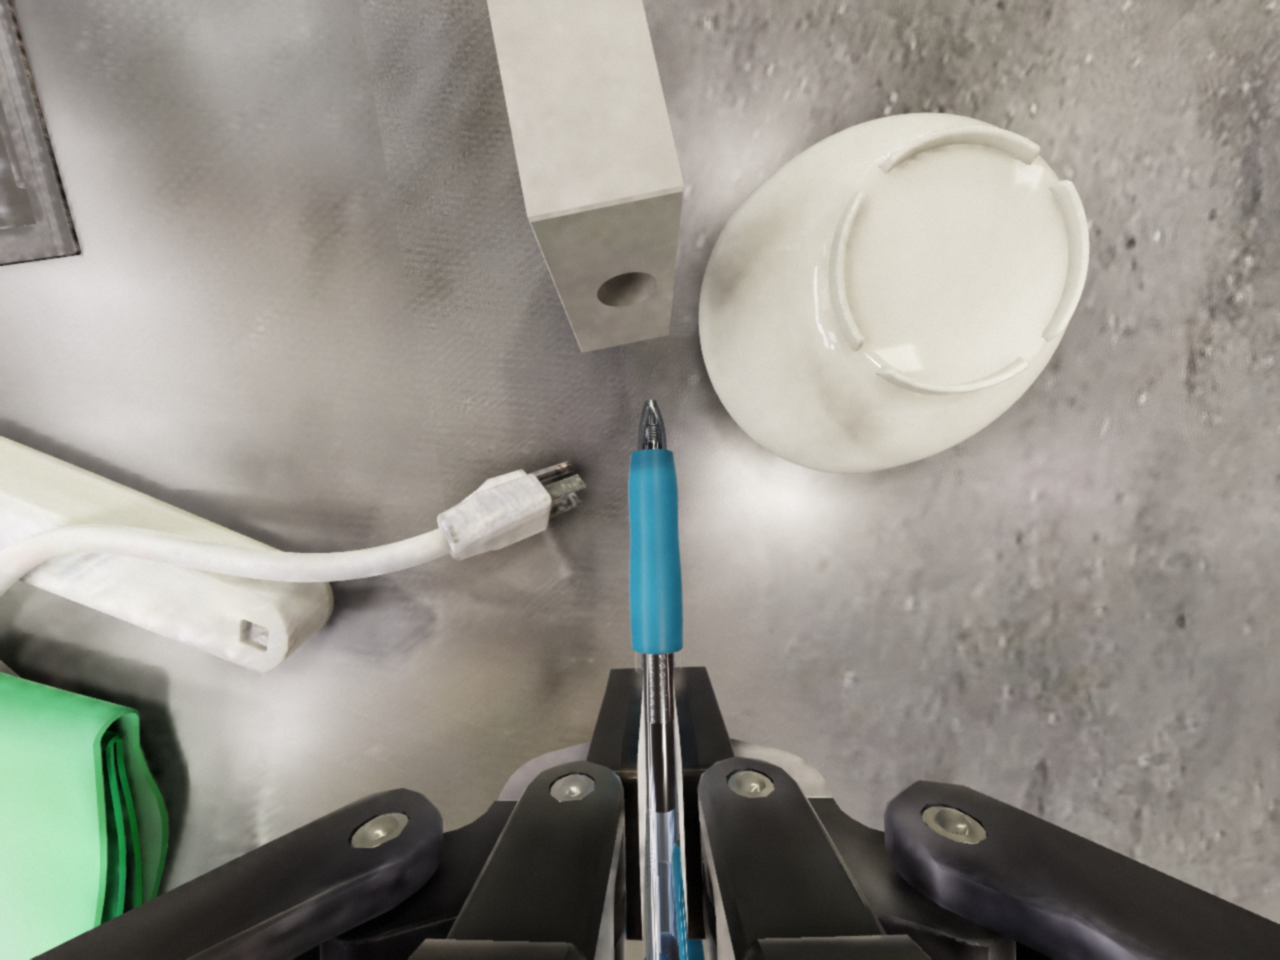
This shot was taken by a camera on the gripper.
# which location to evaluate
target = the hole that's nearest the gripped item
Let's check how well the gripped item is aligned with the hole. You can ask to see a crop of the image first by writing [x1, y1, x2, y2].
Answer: [400, 200, 850, 650]
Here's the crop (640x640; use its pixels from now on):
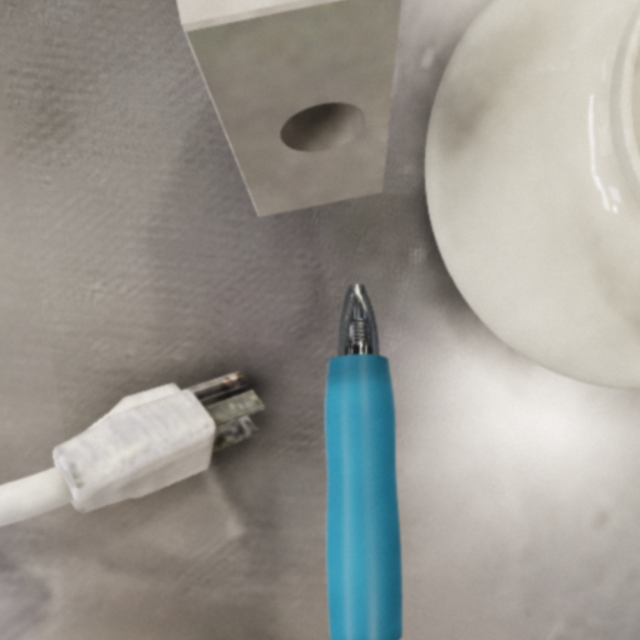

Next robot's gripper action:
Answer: Tilt the gripped item's back end 10° to the right and 4° further from the camera, pivoting on its leading end. Move the gripped item 3 mm further from the camera. Then push it straight in.
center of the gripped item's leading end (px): [356, 286]
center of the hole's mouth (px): [323, 128]
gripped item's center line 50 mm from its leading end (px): [366, 608]
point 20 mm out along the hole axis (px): [346, 239]
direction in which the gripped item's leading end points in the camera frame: [-0.03, -0.99, 0.16]
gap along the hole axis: 29 mm
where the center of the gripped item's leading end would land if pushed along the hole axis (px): [321, 119]
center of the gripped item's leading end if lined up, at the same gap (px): [357, 291]
